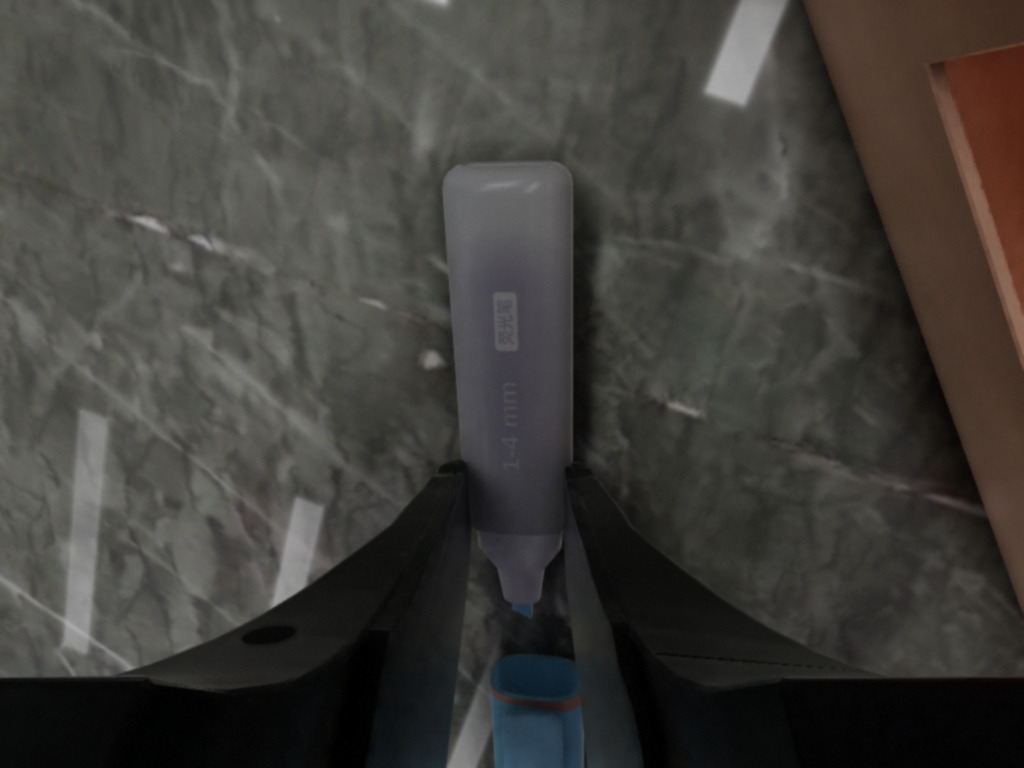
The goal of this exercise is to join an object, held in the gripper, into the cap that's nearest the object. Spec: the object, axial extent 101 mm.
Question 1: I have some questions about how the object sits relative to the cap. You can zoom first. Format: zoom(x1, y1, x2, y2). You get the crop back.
zoom(380, 468, 680, 768)
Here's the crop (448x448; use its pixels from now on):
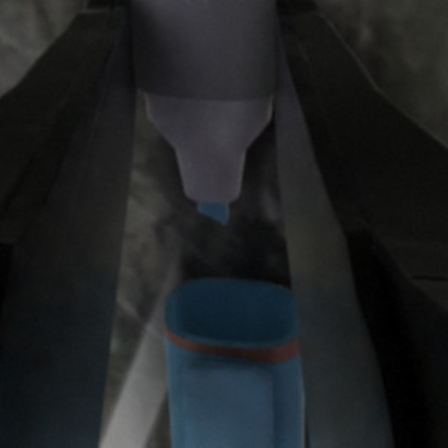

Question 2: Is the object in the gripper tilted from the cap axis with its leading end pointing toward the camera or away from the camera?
Away

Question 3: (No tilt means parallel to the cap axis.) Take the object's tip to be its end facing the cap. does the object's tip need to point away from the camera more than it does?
no

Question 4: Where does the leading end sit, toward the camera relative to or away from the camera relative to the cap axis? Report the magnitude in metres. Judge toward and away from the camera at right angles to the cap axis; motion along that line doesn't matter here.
Toward, 0.0031 m

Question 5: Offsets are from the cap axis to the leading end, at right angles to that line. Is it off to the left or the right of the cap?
left

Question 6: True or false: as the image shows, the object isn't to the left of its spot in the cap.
False

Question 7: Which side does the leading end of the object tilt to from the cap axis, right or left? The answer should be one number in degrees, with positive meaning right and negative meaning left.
0

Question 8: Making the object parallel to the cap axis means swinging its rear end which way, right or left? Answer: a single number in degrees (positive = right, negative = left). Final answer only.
0

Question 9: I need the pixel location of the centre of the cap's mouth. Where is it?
(234,311)

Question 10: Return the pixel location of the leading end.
(219,220)

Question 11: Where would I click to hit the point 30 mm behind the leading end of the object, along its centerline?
(213,58)

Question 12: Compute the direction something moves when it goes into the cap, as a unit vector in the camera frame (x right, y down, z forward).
[0.04, 0.94, 0.34]

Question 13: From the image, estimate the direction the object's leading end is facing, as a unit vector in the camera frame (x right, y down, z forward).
[0.03, 0.92, 0.39]

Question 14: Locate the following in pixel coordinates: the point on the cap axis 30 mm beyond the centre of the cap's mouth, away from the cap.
(229,158)

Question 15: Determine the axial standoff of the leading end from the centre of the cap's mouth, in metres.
0.0208 m

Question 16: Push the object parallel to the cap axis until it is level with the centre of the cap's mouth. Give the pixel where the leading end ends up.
(223,325)
